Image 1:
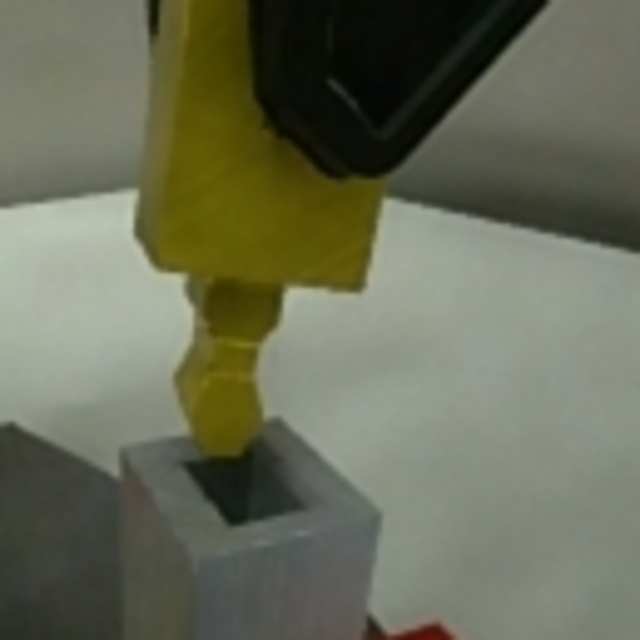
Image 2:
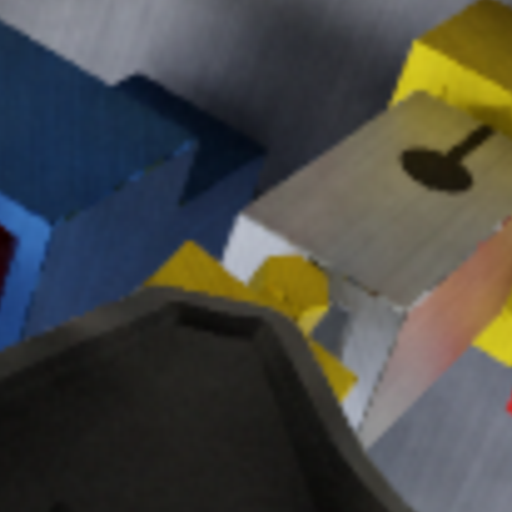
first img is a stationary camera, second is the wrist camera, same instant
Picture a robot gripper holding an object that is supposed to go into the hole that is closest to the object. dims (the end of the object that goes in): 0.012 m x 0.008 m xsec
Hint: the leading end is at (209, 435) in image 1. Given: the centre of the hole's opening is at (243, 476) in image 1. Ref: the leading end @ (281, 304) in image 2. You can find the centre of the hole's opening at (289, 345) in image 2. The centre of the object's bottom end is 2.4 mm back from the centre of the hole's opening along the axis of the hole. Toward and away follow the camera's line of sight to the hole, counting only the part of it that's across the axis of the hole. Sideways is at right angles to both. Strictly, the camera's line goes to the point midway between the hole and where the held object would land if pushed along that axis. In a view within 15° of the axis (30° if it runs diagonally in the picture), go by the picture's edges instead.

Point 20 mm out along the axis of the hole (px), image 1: (254, 300)
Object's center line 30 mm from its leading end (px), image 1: (252, 158)
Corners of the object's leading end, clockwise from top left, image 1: (178, 414), (222, 417), (244, 458), (194, 455)
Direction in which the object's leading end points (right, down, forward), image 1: [-0.14, 0.95, 0.29]
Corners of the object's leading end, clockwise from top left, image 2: (292, 246), (333, 280), (271, 360), (230, 327)
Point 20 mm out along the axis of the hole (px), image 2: (186, 432)
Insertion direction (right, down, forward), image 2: [0.44, -0.24, 0.87]
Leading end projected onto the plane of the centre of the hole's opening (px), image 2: (293, 294)
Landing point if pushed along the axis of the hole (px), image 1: (208, 453)
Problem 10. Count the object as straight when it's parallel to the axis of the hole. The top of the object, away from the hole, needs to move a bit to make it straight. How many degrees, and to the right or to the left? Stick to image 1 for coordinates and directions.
6° to the left
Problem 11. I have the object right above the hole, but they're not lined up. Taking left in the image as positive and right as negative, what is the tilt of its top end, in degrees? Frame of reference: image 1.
-6°
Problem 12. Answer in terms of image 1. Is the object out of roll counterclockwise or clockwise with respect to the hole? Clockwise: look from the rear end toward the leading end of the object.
Clockwise
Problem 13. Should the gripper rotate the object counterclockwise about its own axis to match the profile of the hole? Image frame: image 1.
Yes
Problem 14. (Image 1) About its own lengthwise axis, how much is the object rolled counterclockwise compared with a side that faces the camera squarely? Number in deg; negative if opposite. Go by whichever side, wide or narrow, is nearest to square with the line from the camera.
14
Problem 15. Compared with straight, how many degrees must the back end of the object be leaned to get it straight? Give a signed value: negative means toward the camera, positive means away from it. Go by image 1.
-8°
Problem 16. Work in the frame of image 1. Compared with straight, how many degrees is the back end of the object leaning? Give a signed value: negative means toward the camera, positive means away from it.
+8°
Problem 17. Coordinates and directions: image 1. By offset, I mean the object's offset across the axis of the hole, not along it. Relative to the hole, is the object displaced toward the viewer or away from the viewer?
Away from the viewer
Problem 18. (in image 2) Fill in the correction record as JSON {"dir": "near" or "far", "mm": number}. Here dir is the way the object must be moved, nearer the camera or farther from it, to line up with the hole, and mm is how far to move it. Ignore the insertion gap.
{"dir": "far", "mm": 5}
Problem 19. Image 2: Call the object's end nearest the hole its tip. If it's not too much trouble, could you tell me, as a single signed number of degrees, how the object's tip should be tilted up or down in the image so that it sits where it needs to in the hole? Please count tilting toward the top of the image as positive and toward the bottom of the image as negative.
-6°
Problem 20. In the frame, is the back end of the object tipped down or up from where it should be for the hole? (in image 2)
down
